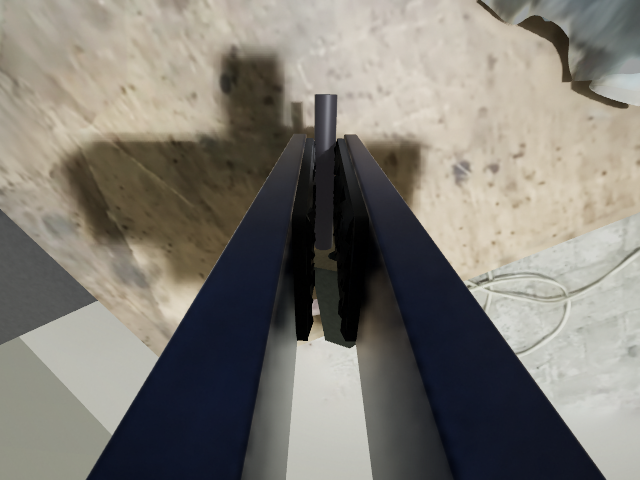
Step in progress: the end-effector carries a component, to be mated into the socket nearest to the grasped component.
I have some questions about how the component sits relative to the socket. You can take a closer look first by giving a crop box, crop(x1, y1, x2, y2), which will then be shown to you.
crop(250, 140, 430, 320)
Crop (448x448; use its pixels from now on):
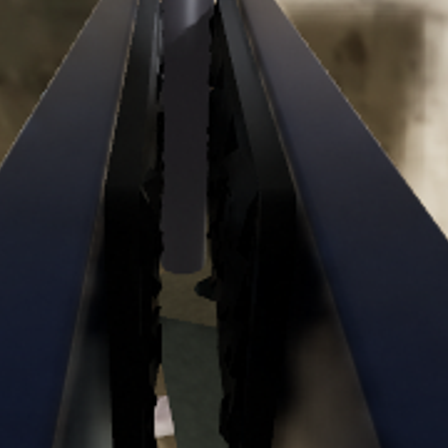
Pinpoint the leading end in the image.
(182, 263)
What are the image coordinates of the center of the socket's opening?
(217, 286)
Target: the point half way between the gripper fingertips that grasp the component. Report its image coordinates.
(185, 100)
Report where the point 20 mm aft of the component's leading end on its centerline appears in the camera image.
(185, 118)
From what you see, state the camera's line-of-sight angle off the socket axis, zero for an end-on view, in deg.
59
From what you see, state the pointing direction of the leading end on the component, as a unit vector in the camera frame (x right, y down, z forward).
[-0.01, 0.88, 0.47]
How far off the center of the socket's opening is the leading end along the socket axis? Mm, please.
7 mm
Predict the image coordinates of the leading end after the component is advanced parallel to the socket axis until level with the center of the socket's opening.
(189, 305)
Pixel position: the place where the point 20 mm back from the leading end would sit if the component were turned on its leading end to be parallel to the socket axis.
(159, 119)
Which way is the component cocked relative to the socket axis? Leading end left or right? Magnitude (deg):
9 deg left
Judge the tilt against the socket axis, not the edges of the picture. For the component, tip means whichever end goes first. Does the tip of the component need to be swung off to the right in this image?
Yes.
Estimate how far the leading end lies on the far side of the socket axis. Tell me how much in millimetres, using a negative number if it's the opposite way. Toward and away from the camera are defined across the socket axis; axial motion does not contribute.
-4
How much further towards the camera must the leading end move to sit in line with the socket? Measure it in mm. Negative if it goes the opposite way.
-4
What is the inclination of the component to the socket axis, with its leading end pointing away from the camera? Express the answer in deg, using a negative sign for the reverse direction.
1
